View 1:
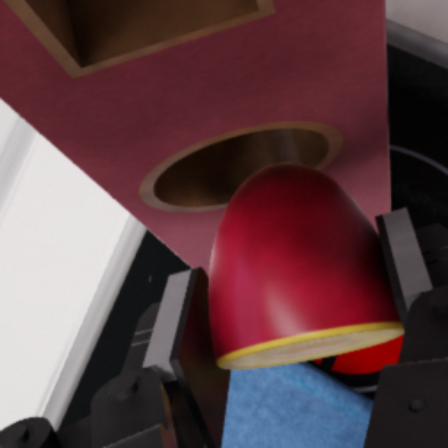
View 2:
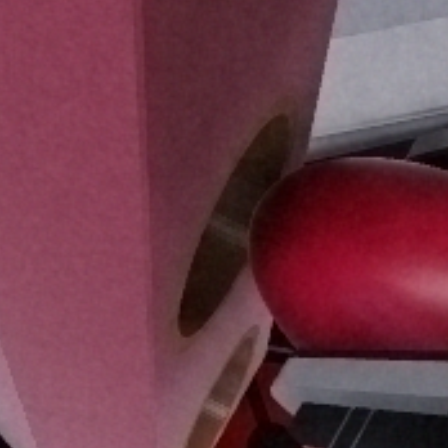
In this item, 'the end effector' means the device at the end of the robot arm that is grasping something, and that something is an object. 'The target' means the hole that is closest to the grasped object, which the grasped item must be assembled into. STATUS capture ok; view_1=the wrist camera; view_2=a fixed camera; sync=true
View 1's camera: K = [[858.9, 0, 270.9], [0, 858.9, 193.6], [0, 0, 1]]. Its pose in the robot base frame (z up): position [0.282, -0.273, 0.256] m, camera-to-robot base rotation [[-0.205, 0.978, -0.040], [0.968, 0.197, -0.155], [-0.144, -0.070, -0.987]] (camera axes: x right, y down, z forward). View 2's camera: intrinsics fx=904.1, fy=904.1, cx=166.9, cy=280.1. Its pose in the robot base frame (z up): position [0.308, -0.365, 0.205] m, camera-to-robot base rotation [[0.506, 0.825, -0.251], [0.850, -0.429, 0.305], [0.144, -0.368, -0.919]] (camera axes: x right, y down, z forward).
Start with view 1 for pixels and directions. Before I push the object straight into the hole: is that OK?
Not yet. Tilt the object's tail end 5° to the right, pivoting on its leading end. Move the object 7.3 mm to the left and 1.8 mm nearer to the camera. Then slide it straight in.

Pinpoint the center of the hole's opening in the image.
(242, 170)

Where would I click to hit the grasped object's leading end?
(277, 166)

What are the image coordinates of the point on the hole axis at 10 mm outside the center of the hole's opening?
(254, 213)

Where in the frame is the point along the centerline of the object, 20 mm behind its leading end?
(294, 255)

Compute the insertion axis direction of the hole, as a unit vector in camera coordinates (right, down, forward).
[-0.27, -0.91, 0.31]

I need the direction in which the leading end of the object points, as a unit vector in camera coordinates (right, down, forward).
[-0.18, -0.94, 0.29]

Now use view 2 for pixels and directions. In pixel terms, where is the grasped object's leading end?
(258, 205)

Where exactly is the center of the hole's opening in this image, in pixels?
(236, 228)

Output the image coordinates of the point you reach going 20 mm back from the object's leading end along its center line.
(365, 264)

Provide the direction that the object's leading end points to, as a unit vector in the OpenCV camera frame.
[-0.82, -0.50, 0.28]

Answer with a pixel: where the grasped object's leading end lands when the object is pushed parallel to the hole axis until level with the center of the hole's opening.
(255, 204)

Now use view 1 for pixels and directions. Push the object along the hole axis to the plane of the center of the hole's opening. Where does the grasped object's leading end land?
(276, 163)

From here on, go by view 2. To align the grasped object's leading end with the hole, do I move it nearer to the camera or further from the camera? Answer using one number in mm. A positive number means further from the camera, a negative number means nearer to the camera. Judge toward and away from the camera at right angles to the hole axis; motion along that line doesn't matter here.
-5.8

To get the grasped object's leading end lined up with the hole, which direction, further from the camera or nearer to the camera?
nearer

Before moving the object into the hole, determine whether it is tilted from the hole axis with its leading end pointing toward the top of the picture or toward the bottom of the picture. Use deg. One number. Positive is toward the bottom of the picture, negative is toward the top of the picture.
-5

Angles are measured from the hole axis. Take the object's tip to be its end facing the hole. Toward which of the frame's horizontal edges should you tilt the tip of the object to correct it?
Toward the bottom edge
